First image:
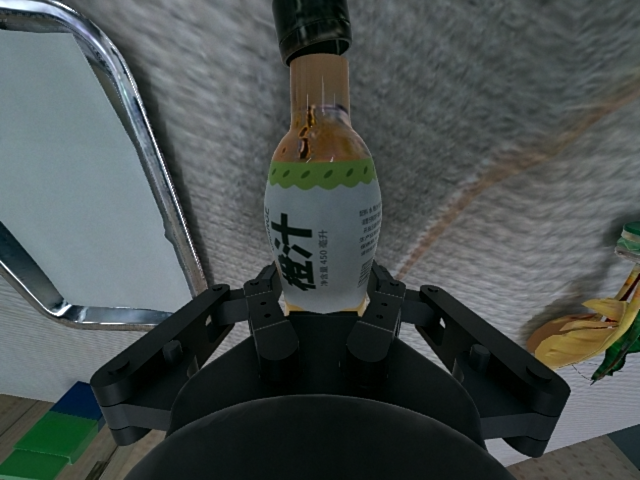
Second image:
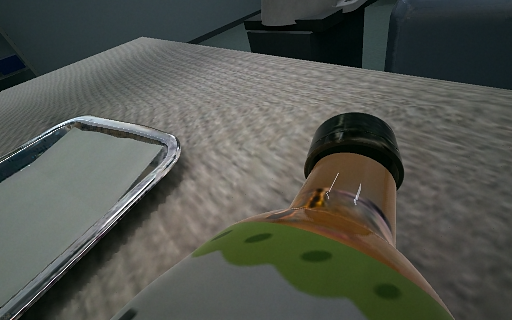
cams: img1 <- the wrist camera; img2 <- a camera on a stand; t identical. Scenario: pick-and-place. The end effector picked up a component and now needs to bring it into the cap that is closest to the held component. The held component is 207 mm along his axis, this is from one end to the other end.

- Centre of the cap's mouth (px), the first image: (317,55)
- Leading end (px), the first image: (319,64)
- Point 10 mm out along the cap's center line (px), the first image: (321,83)
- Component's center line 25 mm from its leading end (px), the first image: (320,129)
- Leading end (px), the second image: (350,183)
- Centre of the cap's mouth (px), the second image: (350,177)
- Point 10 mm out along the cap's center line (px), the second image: (349,200)
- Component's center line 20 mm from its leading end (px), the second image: (335,233)
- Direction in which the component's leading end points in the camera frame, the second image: [0.46, -0.63, 0.63]
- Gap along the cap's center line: 3 mm
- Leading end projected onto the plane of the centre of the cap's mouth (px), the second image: (351,176)
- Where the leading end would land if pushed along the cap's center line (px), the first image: (317,55)

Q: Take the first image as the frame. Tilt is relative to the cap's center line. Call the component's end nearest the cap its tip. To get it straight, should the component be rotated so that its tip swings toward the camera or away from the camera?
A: Toward the camera

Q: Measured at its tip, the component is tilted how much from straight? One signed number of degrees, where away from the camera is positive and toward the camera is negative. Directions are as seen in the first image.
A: +2°

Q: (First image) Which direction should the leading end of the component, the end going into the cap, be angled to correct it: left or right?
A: left

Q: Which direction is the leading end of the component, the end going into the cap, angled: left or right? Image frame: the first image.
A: right
